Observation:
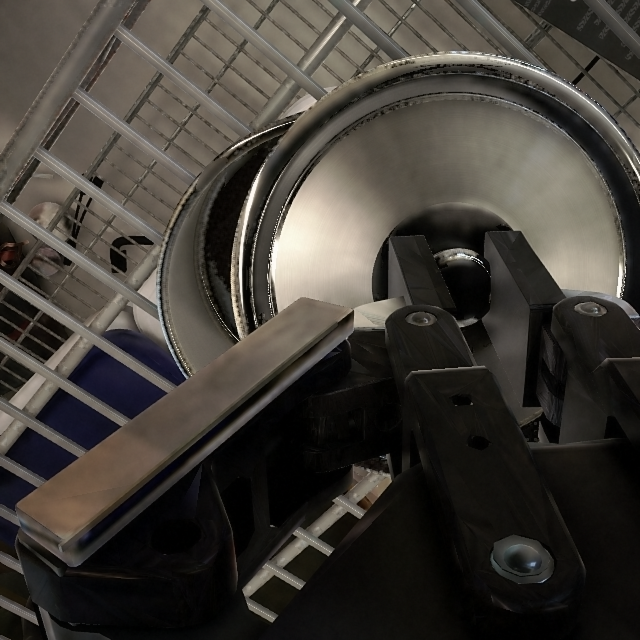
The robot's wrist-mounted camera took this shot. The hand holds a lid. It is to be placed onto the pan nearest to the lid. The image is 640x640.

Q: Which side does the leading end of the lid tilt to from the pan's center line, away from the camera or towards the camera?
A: Away
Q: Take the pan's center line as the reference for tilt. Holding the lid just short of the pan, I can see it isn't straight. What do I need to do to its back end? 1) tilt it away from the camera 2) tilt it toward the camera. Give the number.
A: 1
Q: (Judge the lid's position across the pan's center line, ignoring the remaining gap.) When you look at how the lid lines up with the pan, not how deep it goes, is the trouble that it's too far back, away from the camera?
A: No
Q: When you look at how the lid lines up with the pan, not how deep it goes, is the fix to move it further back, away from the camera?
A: Yes
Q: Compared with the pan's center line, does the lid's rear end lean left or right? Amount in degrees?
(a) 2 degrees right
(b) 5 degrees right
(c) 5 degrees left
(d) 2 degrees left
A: b
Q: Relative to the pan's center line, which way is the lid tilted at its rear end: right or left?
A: Right
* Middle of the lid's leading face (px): (447, 278)
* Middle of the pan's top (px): (352, 307)
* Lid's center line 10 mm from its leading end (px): (456, 287)
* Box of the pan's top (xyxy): [157, 111, 550, 460]
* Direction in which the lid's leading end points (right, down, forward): [-0.04, -0.24, 0.97]
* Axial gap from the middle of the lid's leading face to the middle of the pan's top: 11 mm
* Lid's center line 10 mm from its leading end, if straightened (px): (453, 298)
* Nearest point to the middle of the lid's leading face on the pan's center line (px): (353, 329)
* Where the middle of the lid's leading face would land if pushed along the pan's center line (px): (440, 258)
